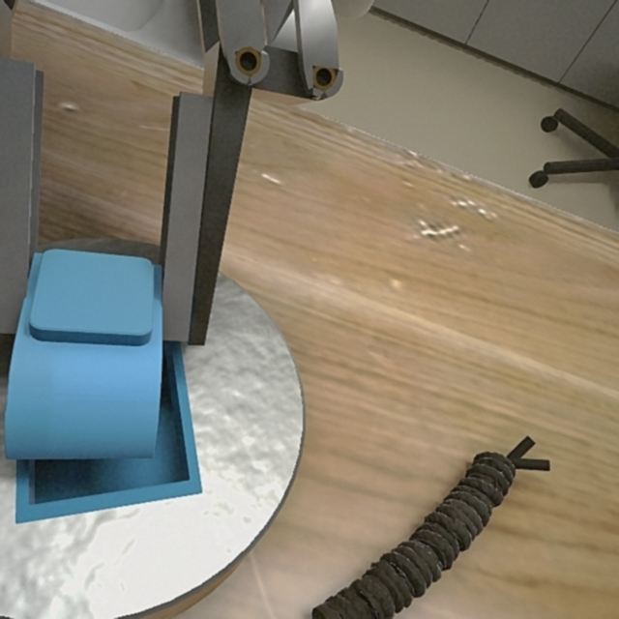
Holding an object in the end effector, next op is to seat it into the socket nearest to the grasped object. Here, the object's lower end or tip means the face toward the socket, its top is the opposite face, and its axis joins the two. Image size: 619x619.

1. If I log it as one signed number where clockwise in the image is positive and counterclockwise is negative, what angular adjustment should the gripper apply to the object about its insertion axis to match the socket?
-7°

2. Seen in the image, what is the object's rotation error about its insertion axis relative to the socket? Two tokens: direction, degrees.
clockwise 7
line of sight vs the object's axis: 37 degrees

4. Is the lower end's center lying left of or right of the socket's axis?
left

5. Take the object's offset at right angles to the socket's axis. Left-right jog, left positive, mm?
-3.8 mm

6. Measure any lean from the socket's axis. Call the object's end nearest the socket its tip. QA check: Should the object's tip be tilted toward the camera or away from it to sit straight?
The tip should be tilted 9° away from the camera.
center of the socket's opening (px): (106, 393)
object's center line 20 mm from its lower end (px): (93, 324)

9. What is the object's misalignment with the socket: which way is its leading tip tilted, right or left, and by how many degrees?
Left, 3 degrees
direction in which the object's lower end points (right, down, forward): [-0.29, 0.68, 0.67]

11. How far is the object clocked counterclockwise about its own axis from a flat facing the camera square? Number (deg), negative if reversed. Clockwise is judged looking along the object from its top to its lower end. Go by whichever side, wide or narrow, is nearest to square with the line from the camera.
-2
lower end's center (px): (90, 376)

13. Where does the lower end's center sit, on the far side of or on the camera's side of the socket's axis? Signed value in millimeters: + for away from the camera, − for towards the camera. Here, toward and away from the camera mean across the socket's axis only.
1.9

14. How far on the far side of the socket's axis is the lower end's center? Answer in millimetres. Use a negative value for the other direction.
1.9
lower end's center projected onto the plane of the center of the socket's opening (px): (91, 388)
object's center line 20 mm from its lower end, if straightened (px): (88, 334)
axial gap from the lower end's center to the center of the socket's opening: 7.1 mm
